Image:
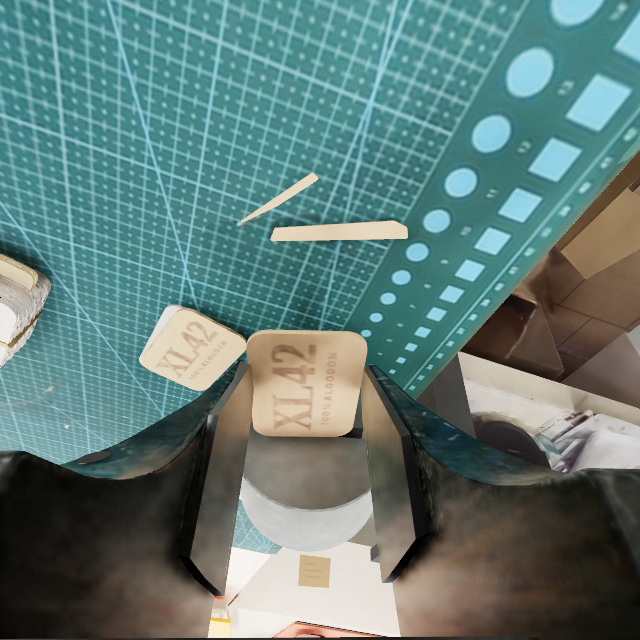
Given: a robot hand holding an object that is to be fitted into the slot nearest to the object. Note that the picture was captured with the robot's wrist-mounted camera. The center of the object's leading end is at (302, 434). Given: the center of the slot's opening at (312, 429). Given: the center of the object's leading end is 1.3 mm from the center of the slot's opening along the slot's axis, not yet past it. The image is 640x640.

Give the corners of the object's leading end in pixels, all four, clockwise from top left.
(262, 432), (343, 433), (343, 436), (261, 436)

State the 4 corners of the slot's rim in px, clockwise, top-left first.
(262, 419), (363, 428), (363, 439), (260, 429)

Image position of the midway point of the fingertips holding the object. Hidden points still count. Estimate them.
(306, 360)

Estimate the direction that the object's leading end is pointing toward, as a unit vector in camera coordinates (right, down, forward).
[-0.06, 0.74, 0.67]

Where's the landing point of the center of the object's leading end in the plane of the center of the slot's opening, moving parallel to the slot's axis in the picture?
(302, 436)

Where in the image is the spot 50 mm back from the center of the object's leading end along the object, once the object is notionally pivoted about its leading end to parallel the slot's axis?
(306, 354)

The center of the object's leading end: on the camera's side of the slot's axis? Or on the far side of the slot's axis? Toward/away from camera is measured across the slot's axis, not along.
camera's side

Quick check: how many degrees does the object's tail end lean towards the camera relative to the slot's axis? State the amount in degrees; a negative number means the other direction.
-2

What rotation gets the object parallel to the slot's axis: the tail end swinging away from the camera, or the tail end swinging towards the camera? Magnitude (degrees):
towards, 2°

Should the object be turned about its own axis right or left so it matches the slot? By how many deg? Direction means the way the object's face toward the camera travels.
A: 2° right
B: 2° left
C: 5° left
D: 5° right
C
